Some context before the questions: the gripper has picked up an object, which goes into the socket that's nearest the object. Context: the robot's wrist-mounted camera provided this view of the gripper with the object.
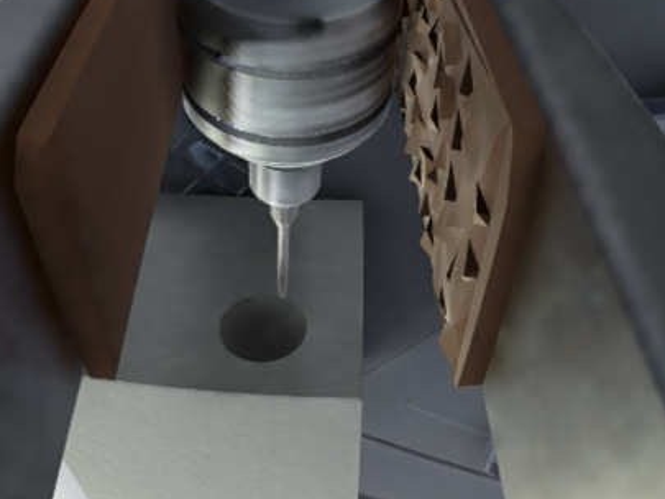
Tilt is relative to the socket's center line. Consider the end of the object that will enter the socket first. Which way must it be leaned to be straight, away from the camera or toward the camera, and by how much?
Toward the camera, 4°

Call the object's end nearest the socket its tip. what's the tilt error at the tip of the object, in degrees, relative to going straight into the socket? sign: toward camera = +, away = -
-4°

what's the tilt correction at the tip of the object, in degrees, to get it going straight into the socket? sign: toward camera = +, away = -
+4°

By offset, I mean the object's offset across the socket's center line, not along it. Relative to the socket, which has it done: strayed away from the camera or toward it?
away

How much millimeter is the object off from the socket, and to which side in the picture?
3.6 mm to the right

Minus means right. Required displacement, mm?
3.6 mm

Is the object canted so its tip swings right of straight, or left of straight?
Left
